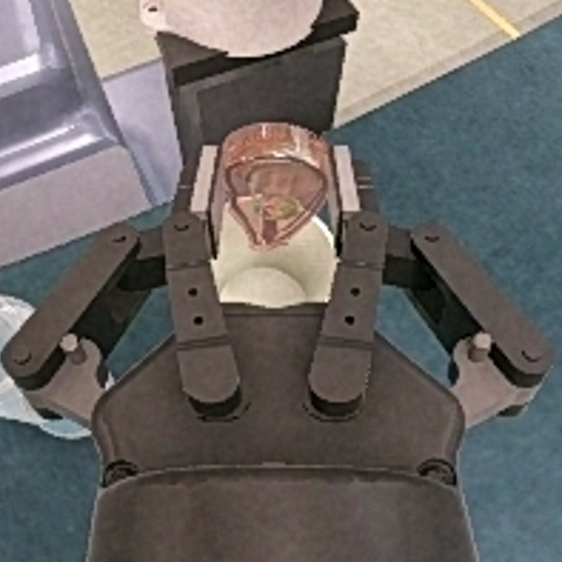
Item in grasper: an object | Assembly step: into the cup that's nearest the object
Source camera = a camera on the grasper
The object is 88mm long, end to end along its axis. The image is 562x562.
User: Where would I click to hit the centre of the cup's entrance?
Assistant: (261, 263)

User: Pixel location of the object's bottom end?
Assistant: (261, 241)

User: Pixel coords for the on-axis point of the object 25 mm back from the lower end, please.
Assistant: (264, 218)

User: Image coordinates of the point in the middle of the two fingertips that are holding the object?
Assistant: (276, 175)

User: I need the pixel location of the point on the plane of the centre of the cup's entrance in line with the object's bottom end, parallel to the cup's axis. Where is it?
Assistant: (261, 253)

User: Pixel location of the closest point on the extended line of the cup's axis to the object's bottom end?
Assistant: (261, 252)

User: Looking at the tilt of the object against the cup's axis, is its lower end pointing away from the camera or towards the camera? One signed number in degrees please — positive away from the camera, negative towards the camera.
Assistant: +0.7

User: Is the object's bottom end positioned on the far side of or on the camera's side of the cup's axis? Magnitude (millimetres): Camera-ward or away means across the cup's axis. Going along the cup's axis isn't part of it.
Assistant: 5.4 mm to the far side

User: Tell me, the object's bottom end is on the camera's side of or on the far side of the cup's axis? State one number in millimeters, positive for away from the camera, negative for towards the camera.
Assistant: +5.4

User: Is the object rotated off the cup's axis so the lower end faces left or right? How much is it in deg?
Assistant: 3.3 degrees left

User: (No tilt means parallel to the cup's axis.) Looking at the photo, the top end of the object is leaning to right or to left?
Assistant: right
